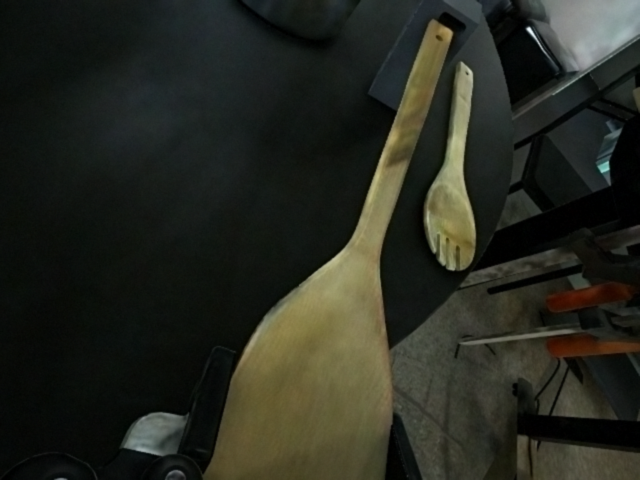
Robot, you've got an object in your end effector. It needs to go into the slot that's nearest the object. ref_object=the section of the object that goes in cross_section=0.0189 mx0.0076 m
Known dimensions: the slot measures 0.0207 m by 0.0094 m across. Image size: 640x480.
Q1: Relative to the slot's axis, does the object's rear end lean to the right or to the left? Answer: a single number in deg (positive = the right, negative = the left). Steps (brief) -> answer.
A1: Leading end at (440, 28)
50 mm back along its center line: (427, 66)
If it were straight, that would be at (430, 61)
The difference has a component of 1.7 px to the left
At about 1.62 px/mm, that's 1.7 / 1.62 = 1.0 mm
Its rear end leans asin(1.0 / 50) = 1° that way, so its leading end points to the right
Answer: -1

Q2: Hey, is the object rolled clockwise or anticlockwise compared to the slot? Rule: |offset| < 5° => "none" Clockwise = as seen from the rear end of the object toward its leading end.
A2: none

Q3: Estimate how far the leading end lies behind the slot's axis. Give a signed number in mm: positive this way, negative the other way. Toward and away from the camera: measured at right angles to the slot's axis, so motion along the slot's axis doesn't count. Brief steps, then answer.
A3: Leading end at (440, 28), slot at (451, 24)
Gap along the axis ≈ 3.9 mm
Pushed straight in, it lands at (441, 26)
Its miss has a component of 3.0 px away from the viewer
Scale that way ≈ 1.6 px/mm
Offset = 3.0 / 1.6 = 1.9 mm
Answer: 1.9

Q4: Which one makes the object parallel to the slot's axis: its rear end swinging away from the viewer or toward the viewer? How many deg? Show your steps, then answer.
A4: Leading end at (440, 28)
50 mm back along its center line: (427, 66)
If it were straight, that would be at (430, 61)
The difference has a component of 5.1 px away from the viewer
At about 1.65 px/mm, that's 5.1 / 1.65 = 3.1 mm
Its rear end leans asin(3.1 / 50) = 4° that way, so its leading end points toward the viewer
Answer: toward, 4°

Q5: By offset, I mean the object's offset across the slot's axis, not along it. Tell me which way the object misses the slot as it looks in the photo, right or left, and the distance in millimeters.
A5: Left, 6.5 millimeters

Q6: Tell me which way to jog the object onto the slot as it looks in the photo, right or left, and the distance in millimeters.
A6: Right, 6.5 millimeters
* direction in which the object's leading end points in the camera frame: [0.34, -0.79, 0.50]
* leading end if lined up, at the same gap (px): (450, 27)
